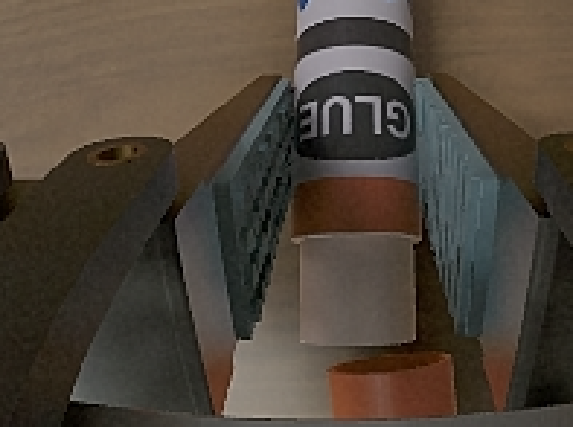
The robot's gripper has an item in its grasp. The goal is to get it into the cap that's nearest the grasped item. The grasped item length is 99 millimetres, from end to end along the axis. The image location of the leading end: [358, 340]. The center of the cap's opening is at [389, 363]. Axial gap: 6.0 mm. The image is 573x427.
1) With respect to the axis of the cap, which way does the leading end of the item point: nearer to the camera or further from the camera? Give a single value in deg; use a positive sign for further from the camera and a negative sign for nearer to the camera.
-1
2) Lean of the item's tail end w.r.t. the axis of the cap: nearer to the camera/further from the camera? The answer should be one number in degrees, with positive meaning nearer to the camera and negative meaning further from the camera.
-1
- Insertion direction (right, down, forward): [0.10, 0.97, -0.22]
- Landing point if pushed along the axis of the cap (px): [361, 369]
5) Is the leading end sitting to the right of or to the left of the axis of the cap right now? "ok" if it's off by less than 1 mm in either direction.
Left
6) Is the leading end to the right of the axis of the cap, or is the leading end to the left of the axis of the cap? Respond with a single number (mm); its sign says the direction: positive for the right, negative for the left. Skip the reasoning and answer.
-6
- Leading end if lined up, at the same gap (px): [386, 335]
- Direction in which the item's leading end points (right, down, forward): [0.02, 0.97, -0.23]
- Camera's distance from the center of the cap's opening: 11.3 cm
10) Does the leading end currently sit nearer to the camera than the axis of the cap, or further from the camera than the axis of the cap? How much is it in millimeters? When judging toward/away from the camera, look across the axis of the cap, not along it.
Unclear from this view: probably between 15 mm nearer and 3 mm further. A closer look or another angle would help.
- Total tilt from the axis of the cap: 5 degrees
